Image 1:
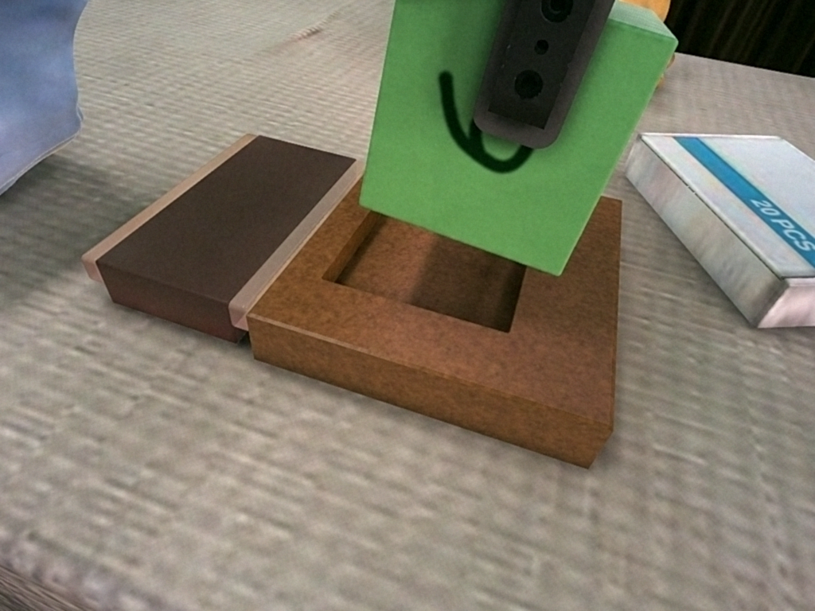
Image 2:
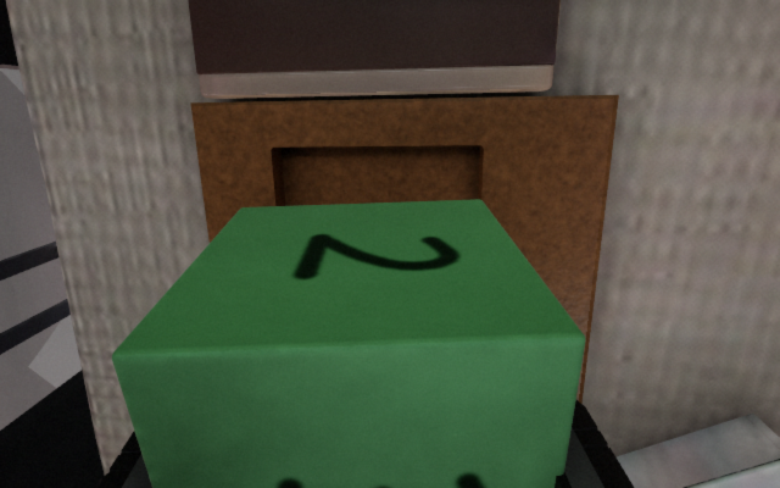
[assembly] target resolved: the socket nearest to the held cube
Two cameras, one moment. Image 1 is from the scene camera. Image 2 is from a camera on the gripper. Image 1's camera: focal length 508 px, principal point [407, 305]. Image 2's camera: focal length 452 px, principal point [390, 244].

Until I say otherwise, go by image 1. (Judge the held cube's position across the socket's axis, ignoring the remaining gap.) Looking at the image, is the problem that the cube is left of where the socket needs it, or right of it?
It's right of it.

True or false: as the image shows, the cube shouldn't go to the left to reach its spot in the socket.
False

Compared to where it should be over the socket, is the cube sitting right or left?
right

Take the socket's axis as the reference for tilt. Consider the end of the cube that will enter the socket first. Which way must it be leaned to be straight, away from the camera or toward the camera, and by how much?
Away from the camera, 6°

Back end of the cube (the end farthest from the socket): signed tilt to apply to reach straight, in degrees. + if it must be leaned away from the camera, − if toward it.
-6°

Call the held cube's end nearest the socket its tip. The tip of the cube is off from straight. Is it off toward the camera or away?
toward

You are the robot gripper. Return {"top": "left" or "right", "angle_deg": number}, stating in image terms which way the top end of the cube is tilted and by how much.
{"top": "right", "angle_deg": 7}

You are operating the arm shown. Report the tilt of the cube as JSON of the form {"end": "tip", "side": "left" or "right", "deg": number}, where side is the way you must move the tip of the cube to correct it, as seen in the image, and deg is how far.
{"end": "tip", "side": "right", "deg": 7}

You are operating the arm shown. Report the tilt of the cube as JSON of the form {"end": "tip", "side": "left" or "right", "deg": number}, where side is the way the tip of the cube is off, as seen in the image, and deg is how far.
{"end": "tip", "side": "left", "deg": 7}

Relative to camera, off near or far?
Near

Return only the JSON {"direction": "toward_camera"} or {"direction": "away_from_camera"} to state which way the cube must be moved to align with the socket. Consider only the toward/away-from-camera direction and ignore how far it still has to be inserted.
{"direction": "away_from_camera"}

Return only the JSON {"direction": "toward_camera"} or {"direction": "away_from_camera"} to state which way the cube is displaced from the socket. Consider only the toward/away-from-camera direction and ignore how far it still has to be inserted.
{"direction": "toward_camera"}
